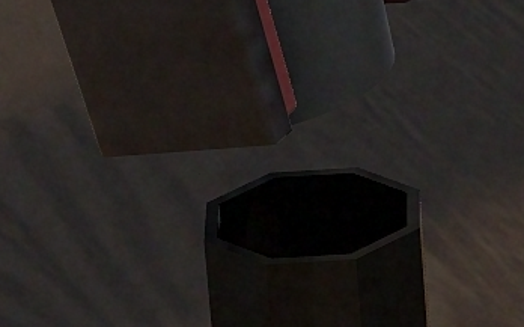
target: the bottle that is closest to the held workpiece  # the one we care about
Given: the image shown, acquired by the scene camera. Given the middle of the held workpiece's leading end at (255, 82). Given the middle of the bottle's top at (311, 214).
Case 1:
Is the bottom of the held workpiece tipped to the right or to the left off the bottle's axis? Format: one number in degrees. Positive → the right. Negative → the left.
7

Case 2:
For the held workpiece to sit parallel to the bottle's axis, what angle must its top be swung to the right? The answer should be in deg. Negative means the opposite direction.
7

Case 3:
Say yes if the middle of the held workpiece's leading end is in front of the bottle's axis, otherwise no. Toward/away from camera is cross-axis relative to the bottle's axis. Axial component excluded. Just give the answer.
Yes

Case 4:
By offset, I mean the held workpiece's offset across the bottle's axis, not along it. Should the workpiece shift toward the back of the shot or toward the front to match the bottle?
Toward the back

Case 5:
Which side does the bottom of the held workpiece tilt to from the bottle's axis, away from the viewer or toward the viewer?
Toward

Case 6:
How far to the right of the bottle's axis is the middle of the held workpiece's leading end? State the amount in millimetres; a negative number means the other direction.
-4.9

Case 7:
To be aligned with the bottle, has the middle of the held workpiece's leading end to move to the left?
No
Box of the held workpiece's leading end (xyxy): [117, 26, 394, 140]
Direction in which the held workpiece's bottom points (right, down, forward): [0.22, 0.90, 0.36]
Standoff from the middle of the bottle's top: 18.2 mm
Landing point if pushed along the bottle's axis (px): (268, 231)
